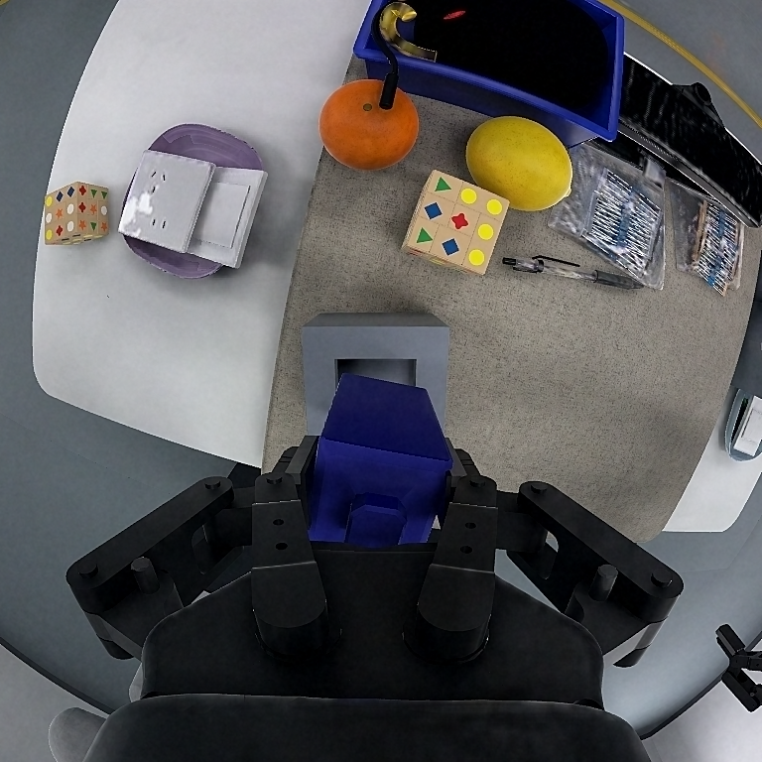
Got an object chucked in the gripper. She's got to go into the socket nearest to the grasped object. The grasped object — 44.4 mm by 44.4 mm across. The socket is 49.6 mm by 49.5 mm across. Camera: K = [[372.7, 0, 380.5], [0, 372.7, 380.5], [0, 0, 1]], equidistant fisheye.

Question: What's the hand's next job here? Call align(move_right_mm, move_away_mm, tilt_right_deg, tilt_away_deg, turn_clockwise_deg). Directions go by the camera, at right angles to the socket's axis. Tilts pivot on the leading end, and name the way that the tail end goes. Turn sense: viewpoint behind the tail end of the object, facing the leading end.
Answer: align(-0.7, -0.3, 0, 0, -12)
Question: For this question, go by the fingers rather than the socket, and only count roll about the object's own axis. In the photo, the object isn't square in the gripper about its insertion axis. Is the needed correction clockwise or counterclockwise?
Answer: Counterclockwise
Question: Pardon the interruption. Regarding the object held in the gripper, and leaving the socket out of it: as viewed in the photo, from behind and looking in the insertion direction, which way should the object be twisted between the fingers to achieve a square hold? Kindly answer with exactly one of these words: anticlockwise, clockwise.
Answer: anticlockwise
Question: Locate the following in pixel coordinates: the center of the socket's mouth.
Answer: (375, 397)
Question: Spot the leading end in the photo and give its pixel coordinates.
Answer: (376, 419)
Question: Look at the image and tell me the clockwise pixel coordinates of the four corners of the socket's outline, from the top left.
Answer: (334, 358), (416, 358), (414, 433), (337, 433)
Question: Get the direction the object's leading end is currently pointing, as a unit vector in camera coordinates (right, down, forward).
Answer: [0.00, -0.29, 0.96]
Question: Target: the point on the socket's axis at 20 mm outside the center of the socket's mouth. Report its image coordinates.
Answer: (375, 409)
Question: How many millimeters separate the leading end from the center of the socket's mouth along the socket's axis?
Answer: 35 mm
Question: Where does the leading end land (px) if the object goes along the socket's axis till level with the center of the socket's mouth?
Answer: (376, 398)
